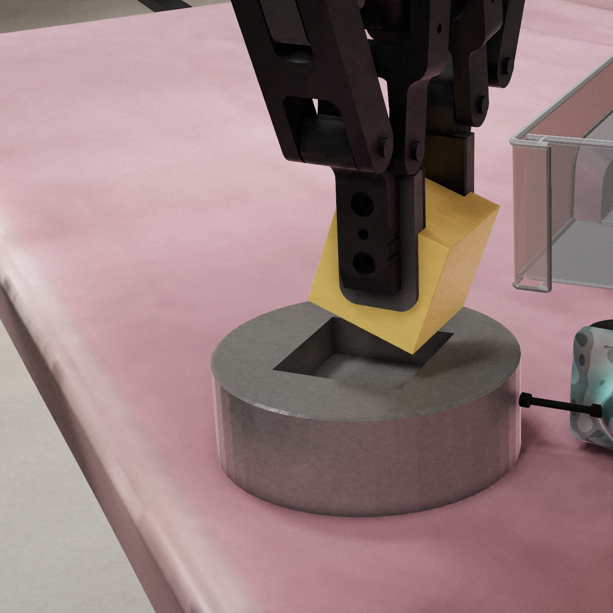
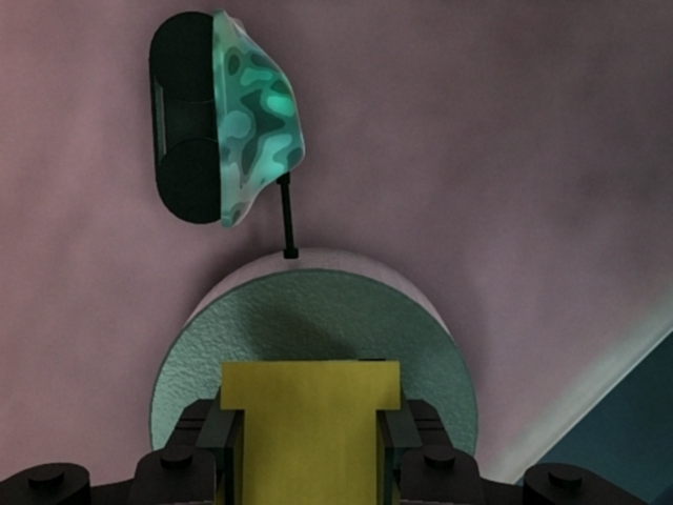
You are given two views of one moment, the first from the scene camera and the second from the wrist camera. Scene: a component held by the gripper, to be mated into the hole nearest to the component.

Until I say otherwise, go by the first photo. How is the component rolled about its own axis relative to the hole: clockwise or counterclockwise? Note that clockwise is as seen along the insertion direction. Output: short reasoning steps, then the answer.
Across its leading end, its midline runs from (336, 277) to (438, 330)
Matched to the hole, that would run from (335, 278) to (439, 329)
So it's rolled about 2° clockwise
Answer: clockwise
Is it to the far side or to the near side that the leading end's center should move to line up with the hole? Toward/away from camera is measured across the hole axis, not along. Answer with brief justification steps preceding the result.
The first photo: leading end at (387, 303), hole at (364, 351)
The second photo: leading end at (311, 430), hole at (313, 430)
Let g be the gap along the axis, d the offset away from the first photo's camera, and s the offset to the right in the first photo
s ≈ 6.5 mm
In the first photo it looks 12.7 mm out along the axis: 0.92 g + 0.4 d = 12.7
In the second photo it looks -0.6 mm across the axis (right is positive): -0.88 d - 0.48 s = -0.6
Solving: g = 15.0 mm, d = -2.9 mm
Answer: far side
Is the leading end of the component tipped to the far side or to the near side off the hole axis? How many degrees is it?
far side, 10 deg
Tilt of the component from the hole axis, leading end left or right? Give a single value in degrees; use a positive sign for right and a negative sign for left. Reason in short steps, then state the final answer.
Leading end at (387, 303)
10 mm back along its center line: (397, 273)
If it were straight, that would be at (385, 269)
The difference has a component of 11.1 px right
At about 3.72 px/mm, that's 11.1 / 3.72 = 3.0 mm
Its back end leans asin(3.0 / 10) = 17° that way, so its leading end points left
Answer: -17
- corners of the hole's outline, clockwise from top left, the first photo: (271, 369), (332, 316), (454, 333), (400, 389)
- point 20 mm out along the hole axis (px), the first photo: (362, 284)
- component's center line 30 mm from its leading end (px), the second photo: (310, 446)
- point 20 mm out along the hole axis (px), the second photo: (312, 468)
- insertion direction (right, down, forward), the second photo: [-0.01, -0.19, 0.98]
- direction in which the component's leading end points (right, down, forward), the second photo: [-0.03, 0.15, 0.99]
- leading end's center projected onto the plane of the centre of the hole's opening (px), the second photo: (312, 404)
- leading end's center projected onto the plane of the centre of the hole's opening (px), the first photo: (388, 354)
